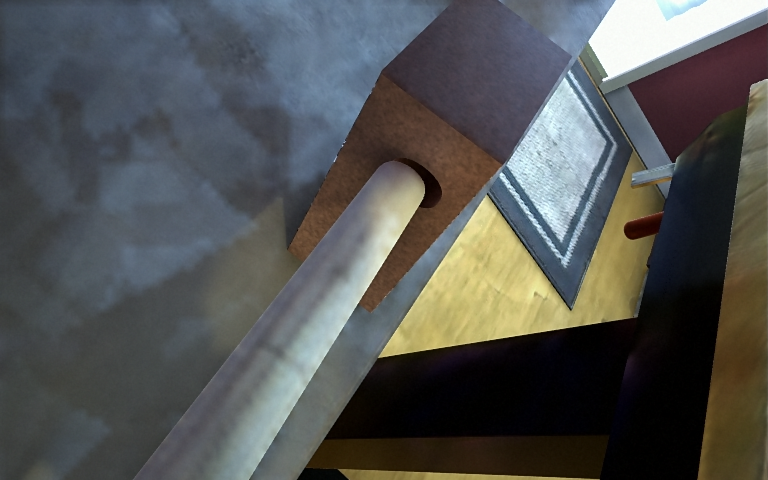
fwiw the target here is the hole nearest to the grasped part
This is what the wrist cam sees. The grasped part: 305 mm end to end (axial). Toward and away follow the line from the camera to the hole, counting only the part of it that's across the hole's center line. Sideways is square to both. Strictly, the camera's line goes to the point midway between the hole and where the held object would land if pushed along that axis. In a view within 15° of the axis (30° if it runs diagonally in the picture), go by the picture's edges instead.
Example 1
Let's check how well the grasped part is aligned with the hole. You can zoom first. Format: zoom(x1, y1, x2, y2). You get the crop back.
zoom(290, 90, 480, 280)
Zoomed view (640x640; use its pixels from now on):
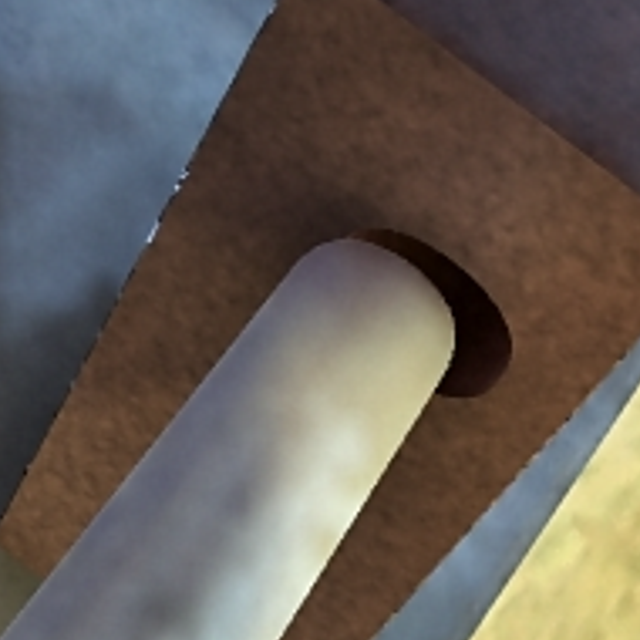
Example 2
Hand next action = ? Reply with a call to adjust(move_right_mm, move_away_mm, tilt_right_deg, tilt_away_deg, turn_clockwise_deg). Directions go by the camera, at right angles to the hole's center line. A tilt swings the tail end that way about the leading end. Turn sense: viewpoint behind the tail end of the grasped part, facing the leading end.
adjust(2.3, 1.5, -3, 9, 0)
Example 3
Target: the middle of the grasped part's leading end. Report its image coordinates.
x=388, y=291
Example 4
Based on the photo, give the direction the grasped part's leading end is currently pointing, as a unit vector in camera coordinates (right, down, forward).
[0.37, -0.57, 0.73]
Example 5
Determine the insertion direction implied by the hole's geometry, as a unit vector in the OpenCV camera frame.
[0.47, -0.62, 0.63]
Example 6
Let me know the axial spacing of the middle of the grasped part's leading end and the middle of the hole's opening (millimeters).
1.4 mm
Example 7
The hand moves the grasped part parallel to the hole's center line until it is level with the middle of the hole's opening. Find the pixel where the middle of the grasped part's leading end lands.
x=398, y=278
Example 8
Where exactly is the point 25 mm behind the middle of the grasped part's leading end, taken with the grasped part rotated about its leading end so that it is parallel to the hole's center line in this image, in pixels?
x=182, y=549
